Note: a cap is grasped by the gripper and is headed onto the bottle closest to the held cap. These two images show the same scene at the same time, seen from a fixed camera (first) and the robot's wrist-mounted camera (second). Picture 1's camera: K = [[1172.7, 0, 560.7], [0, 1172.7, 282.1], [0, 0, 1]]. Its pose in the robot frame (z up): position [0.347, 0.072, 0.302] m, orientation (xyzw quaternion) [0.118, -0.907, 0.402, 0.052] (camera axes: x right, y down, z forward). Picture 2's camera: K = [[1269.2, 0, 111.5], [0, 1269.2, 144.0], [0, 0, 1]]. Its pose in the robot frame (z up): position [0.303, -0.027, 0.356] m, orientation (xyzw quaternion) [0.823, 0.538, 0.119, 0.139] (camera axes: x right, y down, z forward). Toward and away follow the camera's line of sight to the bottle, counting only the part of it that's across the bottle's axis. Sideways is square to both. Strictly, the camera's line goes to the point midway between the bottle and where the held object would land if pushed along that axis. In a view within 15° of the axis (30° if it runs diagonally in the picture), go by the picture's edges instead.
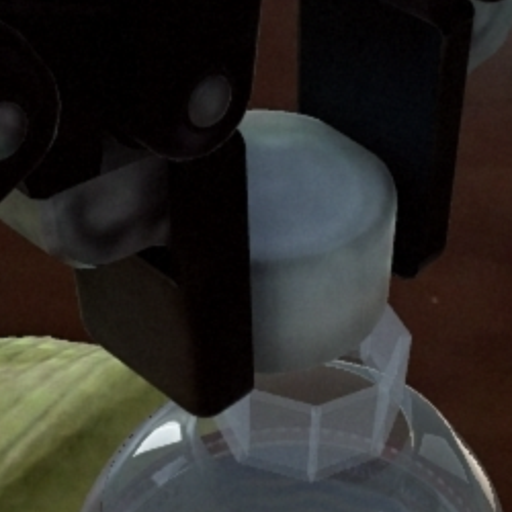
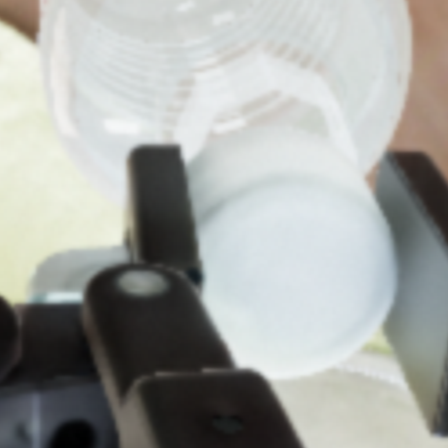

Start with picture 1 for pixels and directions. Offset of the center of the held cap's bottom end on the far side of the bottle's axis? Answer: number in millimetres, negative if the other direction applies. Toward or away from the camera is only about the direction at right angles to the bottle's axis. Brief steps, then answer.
Picture 1: leading end at x=266, y=285, bottle at x=311, y=338
Picture 2: leading end at x=265, y=226, bottle at x=271, y=163
Let g be the gap along the axis, d the offset away from picture 1's camera, and s the offset to the right in picture 1
s ≈ -5.6 mm
In picture 1 it looks 6.3 mm out along the axis: 0.68 g + 0.73 d + 0.02 s = 6.3
In picture 2 it looks -4.3 mm across the axis (right is positive): -0.96 d - 0.28 s = -4.3
Solving: g = 2.9 mm, d = 6.1 mm
Answer: 6.1
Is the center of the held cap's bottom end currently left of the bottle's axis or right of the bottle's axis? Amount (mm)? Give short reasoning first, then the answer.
Leading end at x=266, y=285, bottle at x=311, y=338
Gap along the axis ≈ 2.8 mm
Pushed straight on, it lands at x=266, y=301
Its miss has a component of 46.5 px left
Scale that way ≈ 8.26 px/mm
Offset = 46.5 / 8.26 = 5.6 mm
Answer: Left, 5.6 mm
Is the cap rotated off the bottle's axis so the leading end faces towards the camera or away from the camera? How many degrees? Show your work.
Leading end at x=266, y=285
10 mm back along its center line: x=268, y=224
If it were straight, that would be at x=268, y=224
The difference has a component of 0.2 px away from the camera
At about 5.6 px/mm, that's 0.2 / 5.6 = 0.0 mm
Its tail end leans asin(0.0 / 10) = 0° that way
Answer: 0°
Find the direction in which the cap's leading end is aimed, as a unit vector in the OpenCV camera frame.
[-0.19, 0.72, 0.67]
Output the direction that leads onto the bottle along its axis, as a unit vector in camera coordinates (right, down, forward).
[-0.19, 0.72, 0.67]
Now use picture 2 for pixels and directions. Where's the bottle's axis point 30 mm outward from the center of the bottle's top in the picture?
x=314, y=259
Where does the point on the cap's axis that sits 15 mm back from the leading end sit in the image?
x=283, y=276
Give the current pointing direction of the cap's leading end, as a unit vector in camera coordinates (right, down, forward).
[-0.04, -0.36, 0.93]
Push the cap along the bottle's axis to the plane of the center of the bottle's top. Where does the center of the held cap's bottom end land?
x=262, y=218
